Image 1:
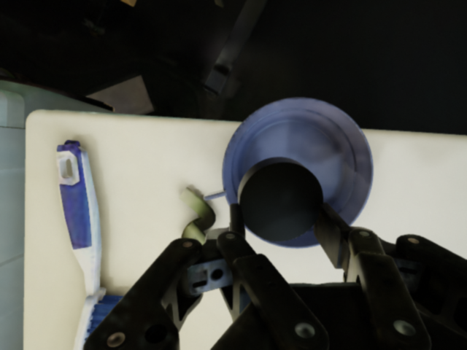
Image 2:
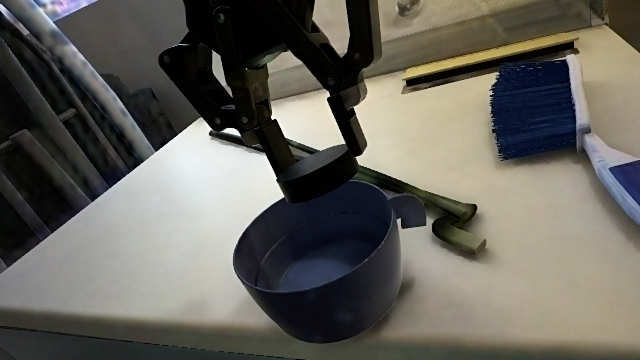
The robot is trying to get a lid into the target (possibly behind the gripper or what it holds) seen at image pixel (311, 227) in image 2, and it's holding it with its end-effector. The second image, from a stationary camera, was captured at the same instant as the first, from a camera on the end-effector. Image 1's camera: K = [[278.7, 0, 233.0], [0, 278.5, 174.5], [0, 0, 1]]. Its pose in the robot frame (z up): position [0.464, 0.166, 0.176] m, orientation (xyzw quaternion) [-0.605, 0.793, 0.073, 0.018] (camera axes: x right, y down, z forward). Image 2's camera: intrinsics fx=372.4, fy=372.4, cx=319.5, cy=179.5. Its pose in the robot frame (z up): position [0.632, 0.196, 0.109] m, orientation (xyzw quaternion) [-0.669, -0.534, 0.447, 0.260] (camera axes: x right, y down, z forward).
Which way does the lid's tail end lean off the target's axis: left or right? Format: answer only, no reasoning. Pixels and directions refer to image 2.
Left

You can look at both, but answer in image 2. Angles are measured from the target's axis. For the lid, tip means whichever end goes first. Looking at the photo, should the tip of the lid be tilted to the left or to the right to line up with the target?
To the left.

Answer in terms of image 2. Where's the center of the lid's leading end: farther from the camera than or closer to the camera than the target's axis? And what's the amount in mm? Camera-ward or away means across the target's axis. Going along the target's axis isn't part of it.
3.1 mm farther

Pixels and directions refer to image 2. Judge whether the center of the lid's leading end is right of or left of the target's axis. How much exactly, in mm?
17.2 mm right

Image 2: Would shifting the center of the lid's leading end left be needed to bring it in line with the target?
Yes

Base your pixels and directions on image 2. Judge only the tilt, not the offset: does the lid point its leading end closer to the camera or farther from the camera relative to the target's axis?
Closer

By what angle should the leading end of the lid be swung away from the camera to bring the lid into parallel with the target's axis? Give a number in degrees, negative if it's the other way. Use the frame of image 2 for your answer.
+14
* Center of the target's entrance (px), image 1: [295, 174]
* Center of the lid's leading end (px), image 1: [276, 194]
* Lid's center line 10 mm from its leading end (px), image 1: [279, 200]
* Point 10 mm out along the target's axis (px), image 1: [297, 176]
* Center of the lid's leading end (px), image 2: [322, 183]
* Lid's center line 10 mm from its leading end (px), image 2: [316, 168]
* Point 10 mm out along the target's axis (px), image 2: [305, 215]
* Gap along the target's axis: 24.9 mm
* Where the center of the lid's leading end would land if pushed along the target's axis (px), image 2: [335, 215]
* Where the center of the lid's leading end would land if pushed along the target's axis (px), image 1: [275, 189]
